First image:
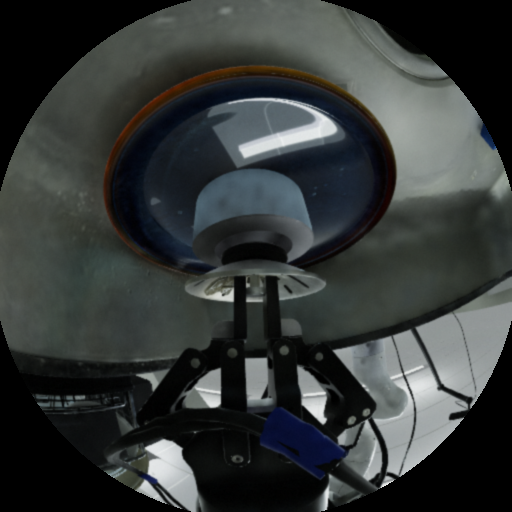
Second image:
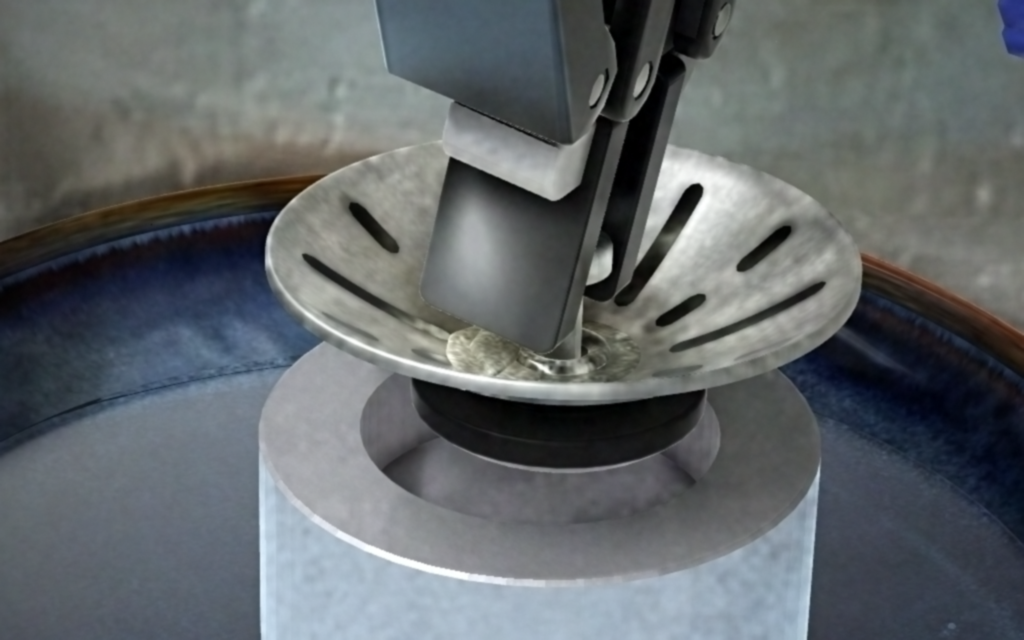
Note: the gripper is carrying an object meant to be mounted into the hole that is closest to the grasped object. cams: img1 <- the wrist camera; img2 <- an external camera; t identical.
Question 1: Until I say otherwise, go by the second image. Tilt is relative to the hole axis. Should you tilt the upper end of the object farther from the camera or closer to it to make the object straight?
closer
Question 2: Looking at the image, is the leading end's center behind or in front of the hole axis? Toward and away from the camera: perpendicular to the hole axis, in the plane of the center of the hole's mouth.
In front
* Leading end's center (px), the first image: [254, 252]
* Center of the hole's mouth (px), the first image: [253, 250]
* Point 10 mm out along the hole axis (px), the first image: [255, 265]
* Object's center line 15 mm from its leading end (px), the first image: [254, 275]
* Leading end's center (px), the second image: [557, 416]
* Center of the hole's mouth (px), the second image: [540, 427]
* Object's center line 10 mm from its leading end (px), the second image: [559, 353]
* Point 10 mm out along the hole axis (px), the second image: [542, 367]
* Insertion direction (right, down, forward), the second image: [-0.03, 0.87, 0.49]
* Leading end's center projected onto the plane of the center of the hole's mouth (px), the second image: [556, 431]
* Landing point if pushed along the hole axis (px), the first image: [253, 249]
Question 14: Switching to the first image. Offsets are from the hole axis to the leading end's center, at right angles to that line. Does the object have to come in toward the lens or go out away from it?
out
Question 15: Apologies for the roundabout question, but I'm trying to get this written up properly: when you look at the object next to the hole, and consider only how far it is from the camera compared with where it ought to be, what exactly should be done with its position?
Move it farther from the camera
